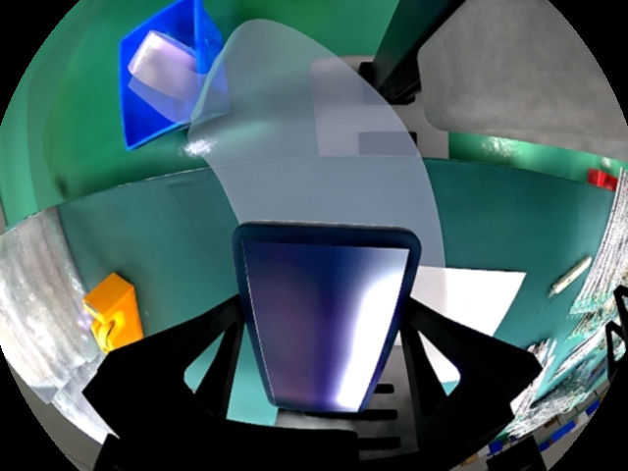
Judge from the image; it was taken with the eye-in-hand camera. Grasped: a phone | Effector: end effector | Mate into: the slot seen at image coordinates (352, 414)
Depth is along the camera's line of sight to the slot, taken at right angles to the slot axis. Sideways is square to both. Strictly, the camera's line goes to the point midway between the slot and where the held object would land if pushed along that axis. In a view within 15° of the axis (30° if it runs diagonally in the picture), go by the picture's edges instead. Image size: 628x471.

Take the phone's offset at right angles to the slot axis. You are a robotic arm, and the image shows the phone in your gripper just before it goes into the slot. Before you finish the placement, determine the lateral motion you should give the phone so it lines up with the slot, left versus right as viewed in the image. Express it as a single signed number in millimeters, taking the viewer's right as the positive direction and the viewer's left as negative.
+31.2 mm
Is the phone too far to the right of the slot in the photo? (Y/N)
N
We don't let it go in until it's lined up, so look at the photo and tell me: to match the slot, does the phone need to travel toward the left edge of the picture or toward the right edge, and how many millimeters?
Toward the right edge, 31.2 mm
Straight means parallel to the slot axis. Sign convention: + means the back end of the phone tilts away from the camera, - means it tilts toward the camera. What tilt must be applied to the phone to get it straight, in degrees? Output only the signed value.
+2.5
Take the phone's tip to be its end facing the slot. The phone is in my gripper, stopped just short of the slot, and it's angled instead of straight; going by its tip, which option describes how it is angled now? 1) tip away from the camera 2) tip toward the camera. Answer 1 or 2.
1
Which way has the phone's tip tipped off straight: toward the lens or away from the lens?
Away from the lens, by 2.5°.
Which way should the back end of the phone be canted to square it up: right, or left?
It should be canted right.
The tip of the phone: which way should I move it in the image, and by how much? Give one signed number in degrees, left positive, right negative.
4.4°
